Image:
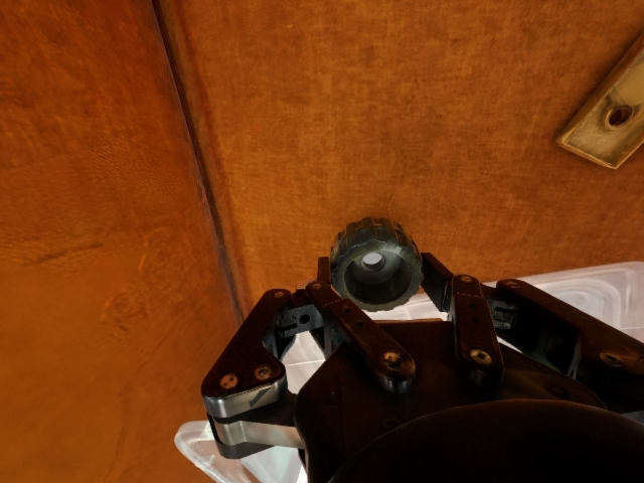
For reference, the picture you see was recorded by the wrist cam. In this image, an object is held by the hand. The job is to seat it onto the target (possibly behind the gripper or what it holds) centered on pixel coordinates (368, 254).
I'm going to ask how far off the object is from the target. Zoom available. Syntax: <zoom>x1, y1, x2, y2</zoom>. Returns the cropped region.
<zoom>290, 190, 430, 330</zoom>
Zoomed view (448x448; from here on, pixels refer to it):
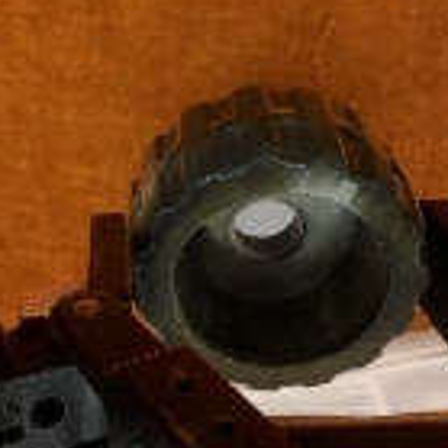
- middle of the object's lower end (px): (262, 206)
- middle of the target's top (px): (253, 204)
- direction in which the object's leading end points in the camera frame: [0.07, -0.48, 0.88]
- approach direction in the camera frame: [0.13, -0.48, 0.87]
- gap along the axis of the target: 2.0 mm
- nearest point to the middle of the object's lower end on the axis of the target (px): (253, 209)
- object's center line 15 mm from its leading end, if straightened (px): (265, 244)
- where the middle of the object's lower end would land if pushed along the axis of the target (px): (261, 202)
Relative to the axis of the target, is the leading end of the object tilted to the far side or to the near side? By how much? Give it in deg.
far side, 0.2°
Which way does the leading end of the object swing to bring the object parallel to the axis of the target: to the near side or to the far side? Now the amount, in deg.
near side, 0.2°
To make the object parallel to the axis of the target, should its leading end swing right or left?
right
